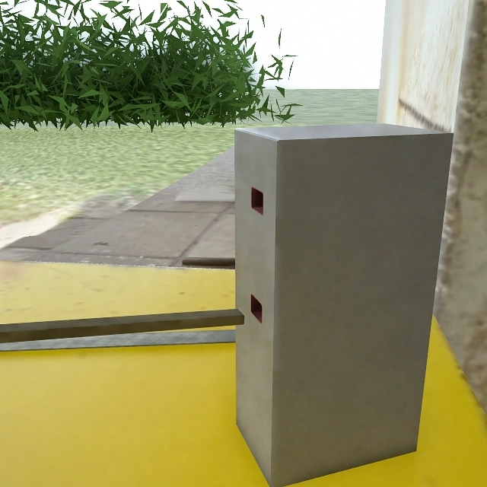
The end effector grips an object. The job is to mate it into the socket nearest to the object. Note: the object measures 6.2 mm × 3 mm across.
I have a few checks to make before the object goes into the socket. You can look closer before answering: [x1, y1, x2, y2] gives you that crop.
[130, 210, 330, 410]
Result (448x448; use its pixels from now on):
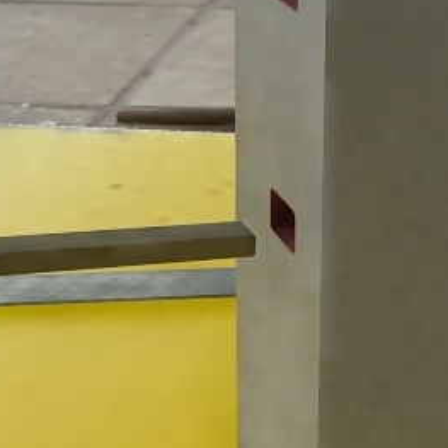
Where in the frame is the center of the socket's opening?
(282, 220)
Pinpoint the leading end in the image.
(249, 238)
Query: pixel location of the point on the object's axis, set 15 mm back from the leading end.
(138, 246)
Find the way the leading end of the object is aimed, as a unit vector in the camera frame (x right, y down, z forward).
[0.94, -0.02, 0.34]
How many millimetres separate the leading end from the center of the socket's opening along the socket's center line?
6.0 mm
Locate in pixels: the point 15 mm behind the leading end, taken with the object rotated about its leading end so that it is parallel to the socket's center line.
(138, 255)
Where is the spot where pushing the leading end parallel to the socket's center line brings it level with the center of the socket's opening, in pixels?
(291, 232)
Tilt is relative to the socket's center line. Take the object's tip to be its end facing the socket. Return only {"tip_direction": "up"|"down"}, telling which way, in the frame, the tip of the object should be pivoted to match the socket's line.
{"tip_direction": "up"}
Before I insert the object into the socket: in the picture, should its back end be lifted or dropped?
Dropped
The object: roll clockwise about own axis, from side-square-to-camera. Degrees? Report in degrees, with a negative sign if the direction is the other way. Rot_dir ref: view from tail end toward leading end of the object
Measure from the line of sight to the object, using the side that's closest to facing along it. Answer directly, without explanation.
22
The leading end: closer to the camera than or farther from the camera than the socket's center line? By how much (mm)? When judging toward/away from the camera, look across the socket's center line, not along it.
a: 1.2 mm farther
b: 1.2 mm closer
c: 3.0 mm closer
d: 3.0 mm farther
c
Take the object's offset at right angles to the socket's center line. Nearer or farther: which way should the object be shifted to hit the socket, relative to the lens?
Farther
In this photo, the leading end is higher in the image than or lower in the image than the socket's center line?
lower
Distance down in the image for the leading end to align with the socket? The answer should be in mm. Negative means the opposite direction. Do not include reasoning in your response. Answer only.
-1.7
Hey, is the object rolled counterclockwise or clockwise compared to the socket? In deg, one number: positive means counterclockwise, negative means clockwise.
3
